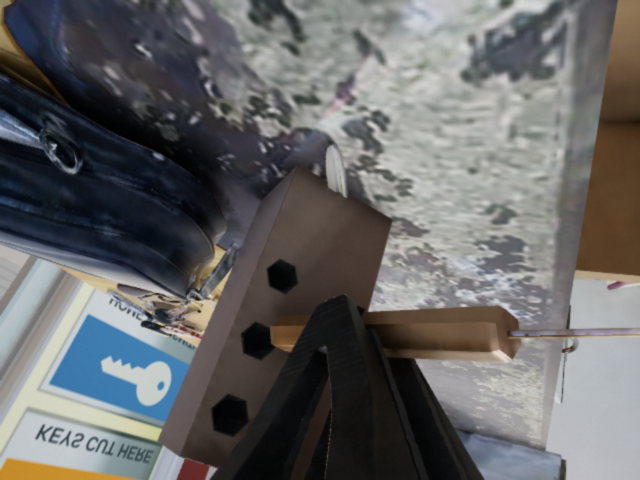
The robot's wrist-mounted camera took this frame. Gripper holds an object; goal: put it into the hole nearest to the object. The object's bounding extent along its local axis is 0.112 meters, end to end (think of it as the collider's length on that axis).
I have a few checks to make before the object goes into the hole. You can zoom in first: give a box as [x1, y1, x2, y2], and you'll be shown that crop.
[220, 300, 320, 400]
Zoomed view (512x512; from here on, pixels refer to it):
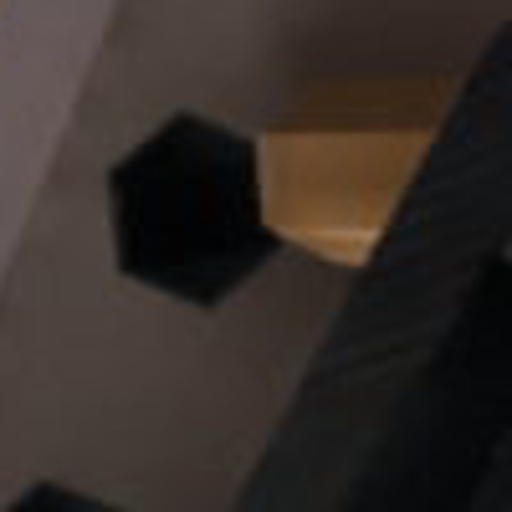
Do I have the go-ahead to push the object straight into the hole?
No. Tilt the object's rear end 7° up in the image and 10° closer to the camera, pivoting on its leading end. Move the object 0.5 mm down in the image and 4.9 mm closer to the camera. Then guide it straight in.
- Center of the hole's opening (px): x=195, y=209
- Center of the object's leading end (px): x=314, y=172
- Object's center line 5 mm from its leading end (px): x=359, y=172
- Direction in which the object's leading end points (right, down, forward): [-0.62, 0.16, 0.77]
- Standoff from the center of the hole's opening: 9.2 mm
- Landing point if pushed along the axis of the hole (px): x=261, y=185
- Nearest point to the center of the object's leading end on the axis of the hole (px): x=246, y=197
